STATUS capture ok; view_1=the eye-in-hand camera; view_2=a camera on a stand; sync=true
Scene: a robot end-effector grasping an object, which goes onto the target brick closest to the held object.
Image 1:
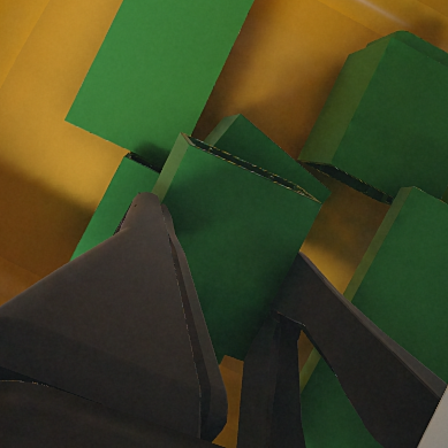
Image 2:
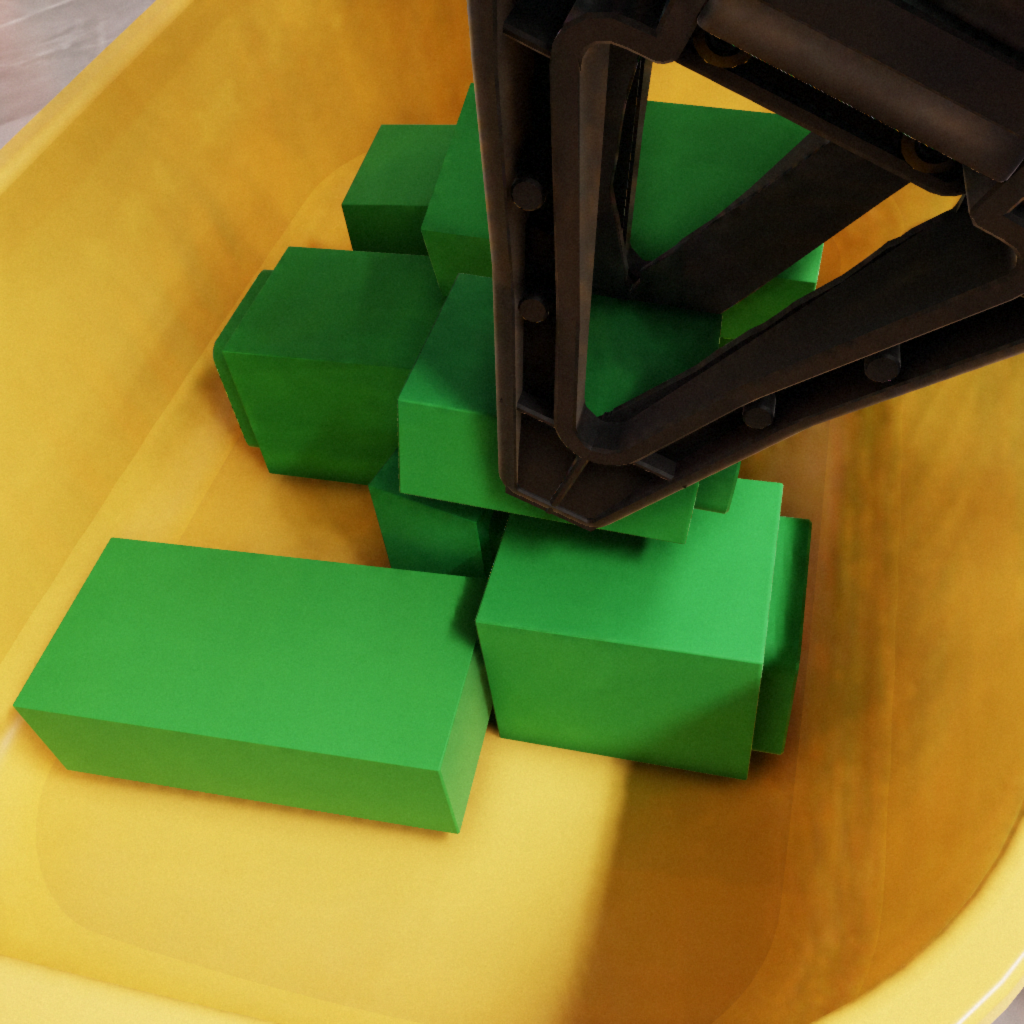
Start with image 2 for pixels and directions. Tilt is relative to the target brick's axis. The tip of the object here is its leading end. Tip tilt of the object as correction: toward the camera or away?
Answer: As correction, the tip should be tilted 6° away from the camera.

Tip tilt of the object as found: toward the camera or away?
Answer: As found, the tip is tilted 6° toward the camera.

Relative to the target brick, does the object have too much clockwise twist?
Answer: No.

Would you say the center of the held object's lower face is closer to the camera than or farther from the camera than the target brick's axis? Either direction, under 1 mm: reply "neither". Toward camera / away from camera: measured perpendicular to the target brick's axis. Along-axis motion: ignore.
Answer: Farther

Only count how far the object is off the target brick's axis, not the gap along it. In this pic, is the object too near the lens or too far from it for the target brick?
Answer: Too far

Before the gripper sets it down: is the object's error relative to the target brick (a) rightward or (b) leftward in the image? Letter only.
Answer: b

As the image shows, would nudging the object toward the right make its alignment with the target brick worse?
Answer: No

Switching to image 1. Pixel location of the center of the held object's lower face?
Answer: [205, 231]

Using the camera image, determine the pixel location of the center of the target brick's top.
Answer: [145, 252]

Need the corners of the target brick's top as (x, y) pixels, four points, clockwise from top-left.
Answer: [123, 154], [237, 210], [168, 351], [49, 296]

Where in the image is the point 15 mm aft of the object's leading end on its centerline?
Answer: [217, 256]

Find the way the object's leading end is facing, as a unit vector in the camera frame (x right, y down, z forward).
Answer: [-0.18, -0.14, 0.97]

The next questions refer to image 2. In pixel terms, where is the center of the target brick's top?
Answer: [634, 548]

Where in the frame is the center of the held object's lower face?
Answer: [560, 445]

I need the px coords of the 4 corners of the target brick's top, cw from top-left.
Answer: [527, 453], [785, 481], [765, 665], [472, 622]

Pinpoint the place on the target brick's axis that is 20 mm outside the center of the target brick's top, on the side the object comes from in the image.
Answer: [632, 448]

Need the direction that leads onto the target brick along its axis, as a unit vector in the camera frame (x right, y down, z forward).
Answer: [0.10, 0.66, 0.75]

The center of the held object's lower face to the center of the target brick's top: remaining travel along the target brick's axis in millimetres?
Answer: 9.2 mm

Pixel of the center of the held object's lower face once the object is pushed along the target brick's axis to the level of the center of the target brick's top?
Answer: [564, 489]

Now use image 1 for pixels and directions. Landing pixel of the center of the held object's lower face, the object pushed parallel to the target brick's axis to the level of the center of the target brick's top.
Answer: [201, 225]
